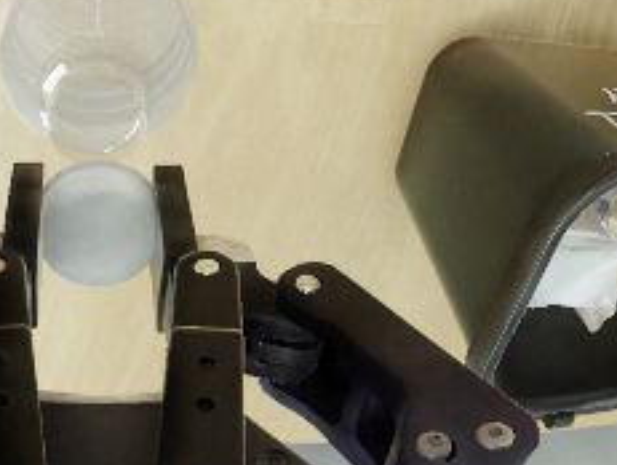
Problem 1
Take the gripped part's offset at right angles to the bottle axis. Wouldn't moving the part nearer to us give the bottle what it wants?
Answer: Yes
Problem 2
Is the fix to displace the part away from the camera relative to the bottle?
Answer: No
